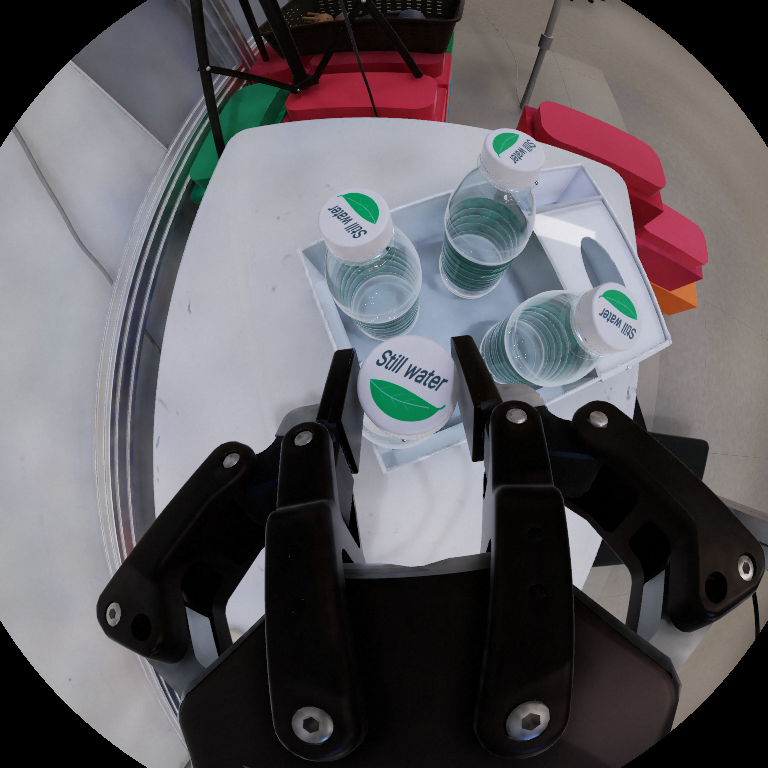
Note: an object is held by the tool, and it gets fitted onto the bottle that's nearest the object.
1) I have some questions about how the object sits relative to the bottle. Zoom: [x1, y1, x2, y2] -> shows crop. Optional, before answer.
[310, 330, 490, 510]
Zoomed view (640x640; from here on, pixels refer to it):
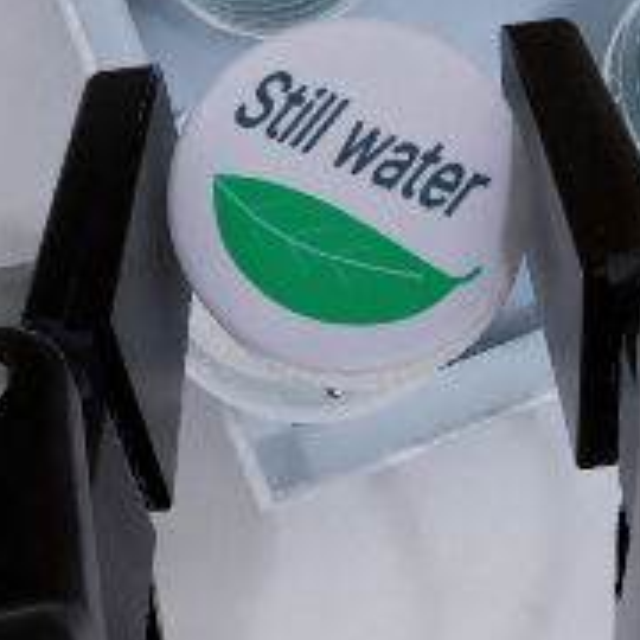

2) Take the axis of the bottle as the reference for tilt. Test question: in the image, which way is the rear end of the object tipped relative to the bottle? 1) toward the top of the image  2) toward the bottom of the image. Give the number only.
1

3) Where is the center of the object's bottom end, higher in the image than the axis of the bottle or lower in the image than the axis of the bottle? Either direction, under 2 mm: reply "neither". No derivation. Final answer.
higher

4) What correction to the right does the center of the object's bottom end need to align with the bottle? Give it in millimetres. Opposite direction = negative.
-8

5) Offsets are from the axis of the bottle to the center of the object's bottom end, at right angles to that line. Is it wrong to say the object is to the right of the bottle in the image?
No

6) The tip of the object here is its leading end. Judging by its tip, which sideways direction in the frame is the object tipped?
Right
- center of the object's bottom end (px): [356, 222]
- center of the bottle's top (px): [279, 265]
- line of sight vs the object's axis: 12°
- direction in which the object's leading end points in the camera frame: [0.13, 0.22, 0.97]
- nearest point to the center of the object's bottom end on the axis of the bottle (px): [271, 270]
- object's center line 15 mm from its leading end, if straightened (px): [354, 225]
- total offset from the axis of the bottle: 10 mm
